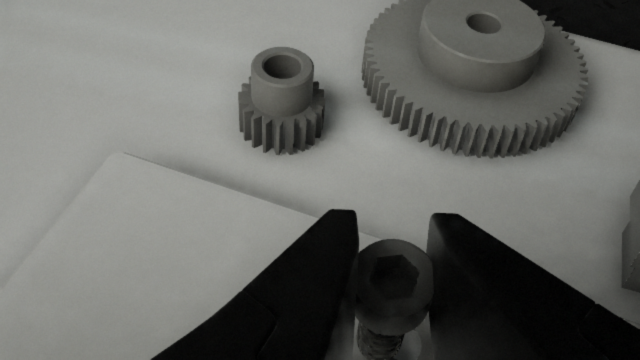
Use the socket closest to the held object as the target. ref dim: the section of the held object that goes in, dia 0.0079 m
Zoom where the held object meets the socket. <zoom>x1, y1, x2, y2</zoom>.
<zoom>280, 150, 490, 360</zoom>
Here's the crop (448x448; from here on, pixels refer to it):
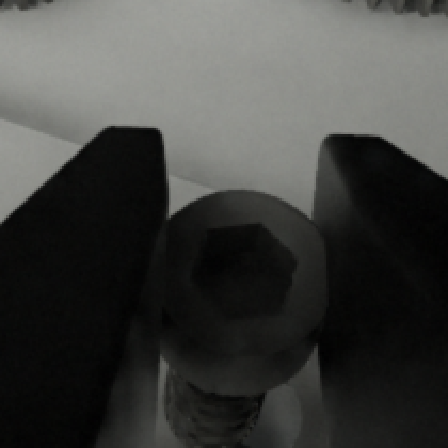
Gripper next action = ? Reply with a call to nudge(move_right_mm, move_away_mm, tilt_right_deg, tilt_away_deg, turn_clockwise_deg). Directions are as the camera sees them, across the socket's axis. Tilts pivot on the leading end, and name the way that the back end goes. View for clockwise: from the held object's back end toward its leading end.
nudge(3.4, 5.1, 0, 11, 0)
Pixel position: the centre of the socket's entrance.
(250, 412)
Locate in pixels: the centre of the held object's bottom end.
(210, 405)
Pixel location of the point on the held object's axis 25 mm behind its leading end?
(239, 288)
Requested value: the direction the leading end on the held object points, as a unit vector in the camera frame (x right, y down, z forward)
[-0.01, 0.51, 0.86]
